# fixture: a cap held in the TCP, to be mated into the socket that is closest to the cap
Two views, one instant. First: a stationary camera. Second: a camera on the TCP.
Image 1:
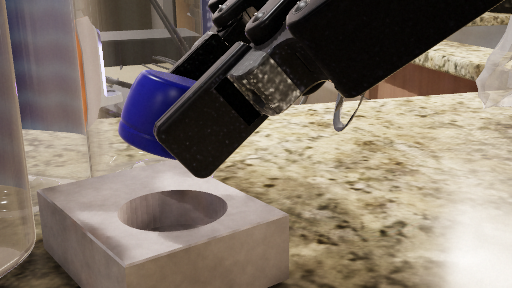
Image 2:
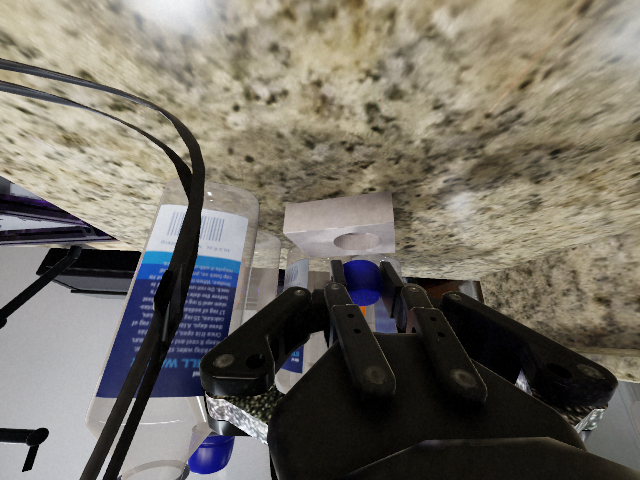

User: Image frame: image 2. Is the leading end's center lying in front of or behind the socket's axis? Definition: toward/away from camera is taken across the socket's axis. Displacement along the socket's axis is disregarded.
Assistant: behind

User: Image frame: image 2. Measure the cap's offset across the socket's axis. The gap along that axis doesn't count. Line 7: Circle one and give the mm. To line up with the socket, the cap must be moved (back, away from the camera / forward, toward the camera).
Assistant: Forward, toward the camera, 2 mm

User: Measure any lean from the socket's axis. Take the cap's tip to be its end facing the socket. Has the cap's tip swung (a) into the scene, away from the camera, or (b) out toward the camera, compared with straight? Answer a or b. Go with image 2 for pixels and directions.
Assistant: a

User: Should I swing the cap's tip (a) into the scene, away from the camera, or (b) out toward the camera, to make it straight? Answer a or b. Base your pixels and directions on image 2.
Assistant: b

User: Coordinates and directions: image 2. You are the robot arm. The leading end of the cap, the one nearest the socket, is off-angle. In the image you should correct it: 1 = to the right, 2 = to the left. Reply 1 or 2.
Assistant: 1

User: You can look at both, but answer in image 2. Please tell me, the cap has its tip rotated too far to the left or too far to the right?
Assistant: Too far to the left.
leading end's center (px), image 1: (163, 147)
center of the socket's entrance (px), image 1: (173, 208)
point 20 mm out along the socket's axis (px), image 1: (169, 151)
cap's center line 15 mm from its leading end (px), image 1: (176, 102)
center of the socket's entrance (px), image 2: (357, 242)
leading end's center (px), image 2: (358, 270)
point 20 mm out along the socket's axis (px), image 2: (358, 267)
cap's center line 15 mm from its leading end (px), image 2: (360, 289)
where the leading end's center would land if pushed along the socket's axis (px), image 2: (357, 243)
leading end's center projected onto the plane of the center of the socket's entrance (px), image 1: (167, 210)
